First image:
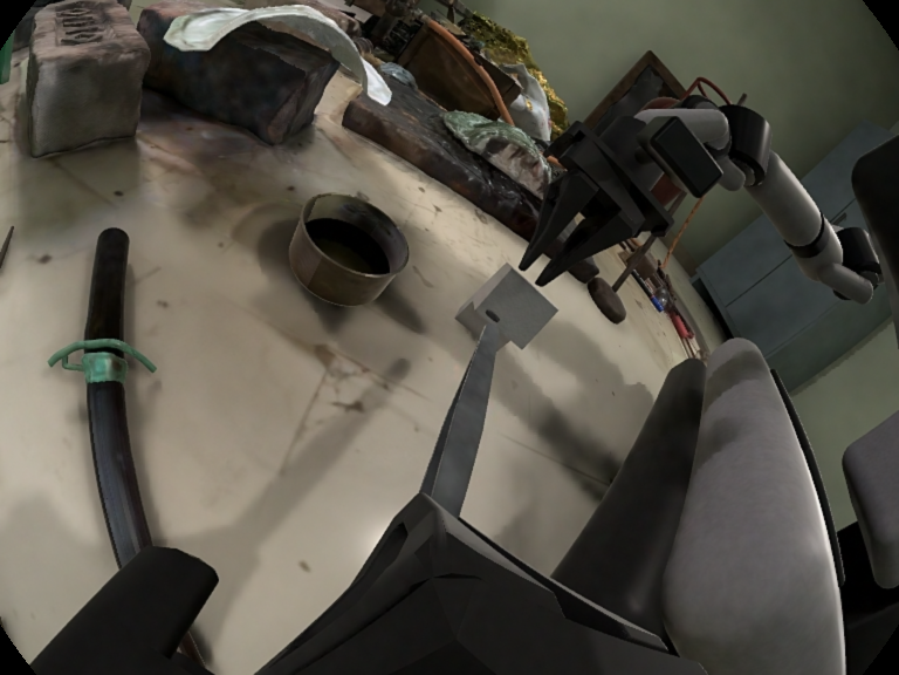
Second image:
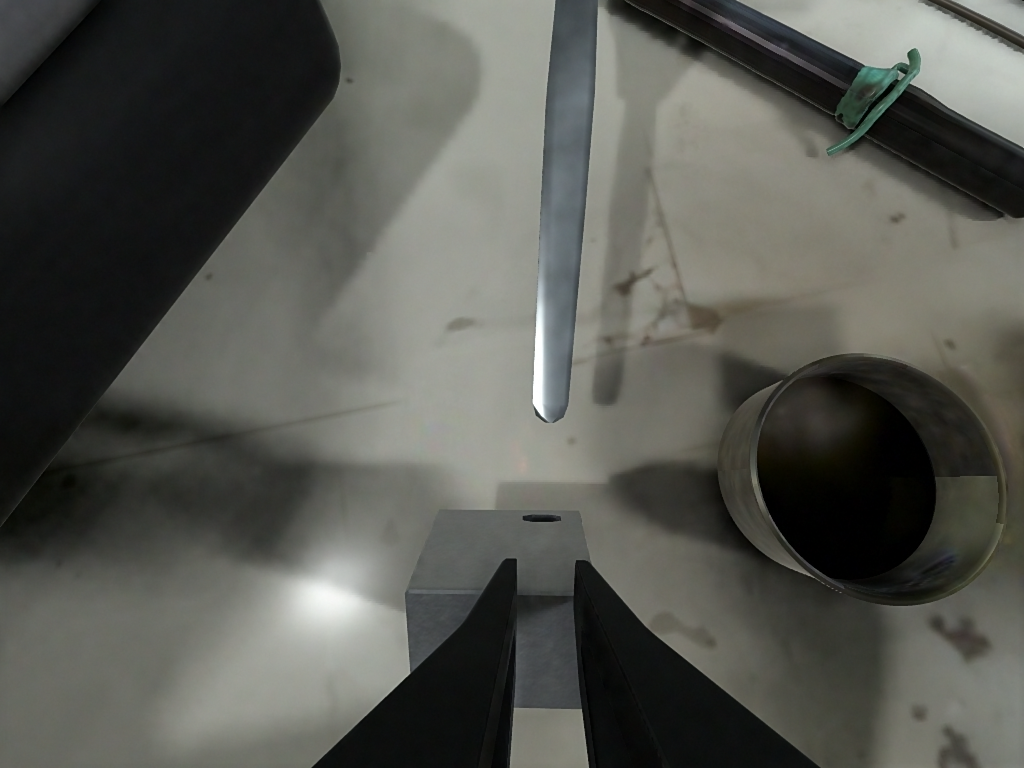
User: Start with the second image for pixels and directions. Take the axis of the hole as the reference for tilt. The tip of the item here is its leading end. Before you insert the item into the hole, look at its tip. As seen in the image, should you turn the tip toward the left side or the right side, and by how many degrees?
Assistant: The right side, 3.1 degrees

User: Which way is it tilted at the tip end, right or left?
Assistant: left

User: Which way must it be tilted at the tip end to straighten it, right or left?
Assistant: right

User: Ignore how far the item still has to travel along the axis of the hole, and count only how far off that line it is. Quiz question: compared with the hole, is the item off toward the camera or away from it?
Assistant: Away from it

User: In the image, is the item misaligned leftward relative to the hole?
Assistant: No

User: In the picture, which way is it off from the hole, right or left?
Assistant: right

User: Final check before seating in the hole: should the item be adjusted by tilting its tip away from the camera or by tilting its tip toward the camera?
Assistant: It should be adjusted by tilting its tip 12.7° away from the camera.

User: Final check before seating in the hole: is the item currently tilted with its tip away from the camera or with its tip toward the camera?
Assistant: It is tilted with its tip 12.7° toward the camera.
